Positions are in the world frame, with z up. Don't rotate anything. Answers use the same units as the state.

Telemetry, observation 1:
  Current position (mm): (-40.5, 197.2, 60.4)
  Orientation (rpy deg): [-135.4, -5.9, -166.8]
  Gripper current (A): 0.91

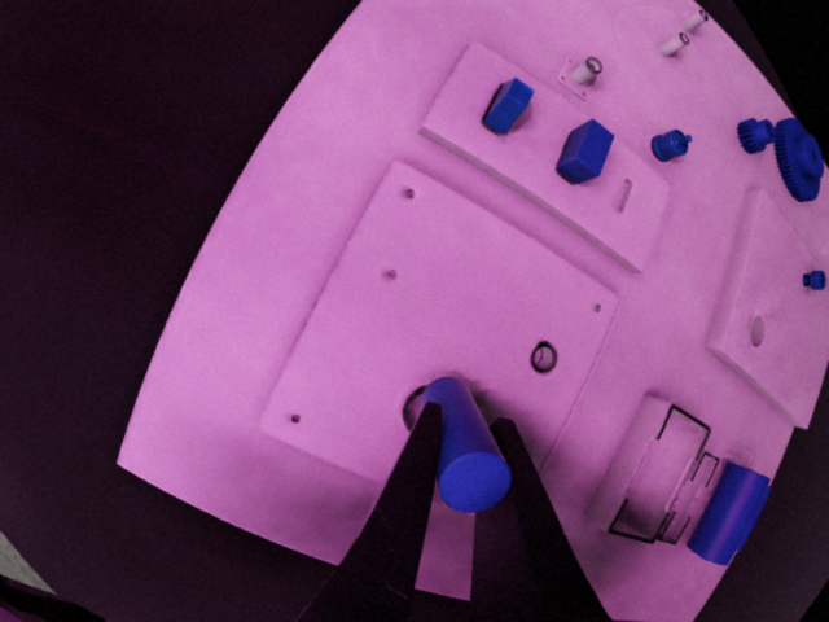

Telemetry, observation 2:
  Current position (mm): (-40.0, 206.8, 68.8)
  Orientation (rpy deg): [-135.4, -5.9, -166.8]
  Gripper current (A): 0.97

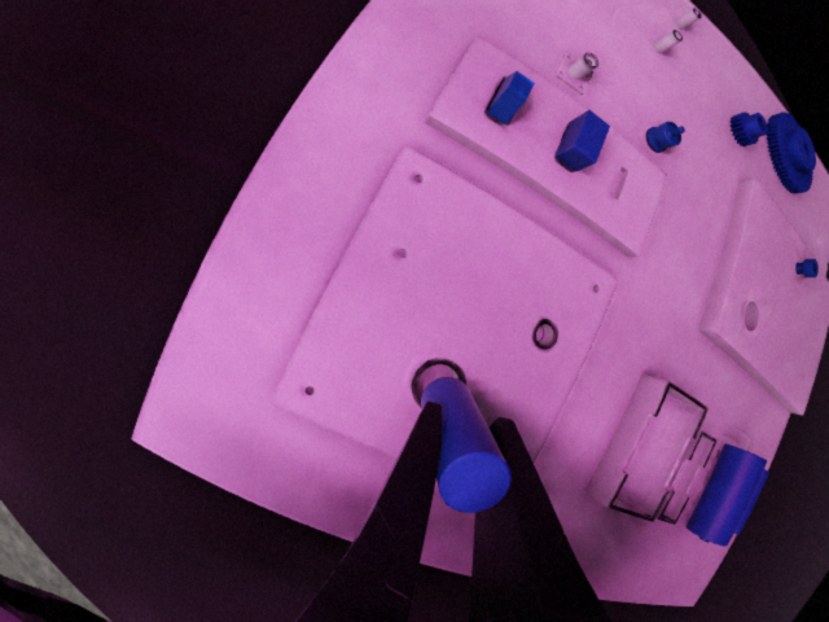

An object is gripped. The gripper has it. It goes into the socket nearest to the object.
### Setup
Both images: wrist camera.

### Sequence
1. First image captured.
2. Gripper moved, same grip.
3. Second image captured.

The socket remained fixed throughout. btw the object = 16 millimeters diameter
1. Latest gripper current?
0.97 A

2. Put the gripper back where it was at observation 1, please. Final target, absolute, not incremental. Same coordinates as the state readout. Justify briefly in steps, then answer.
Now at (-40.0, 206.8, 68.8)
Move by (-0.5, -9.6, -8.4)
x: -40.0 - 0.5 = -40.5
y: 206.8 - 9.6 = 197.2
z: 68.8 - 8.4 = 60.4
So: (-40.5, 197.2, 60.4)

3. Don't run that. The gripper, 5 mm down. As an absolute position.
(-40.0, 206.8, 63.8)
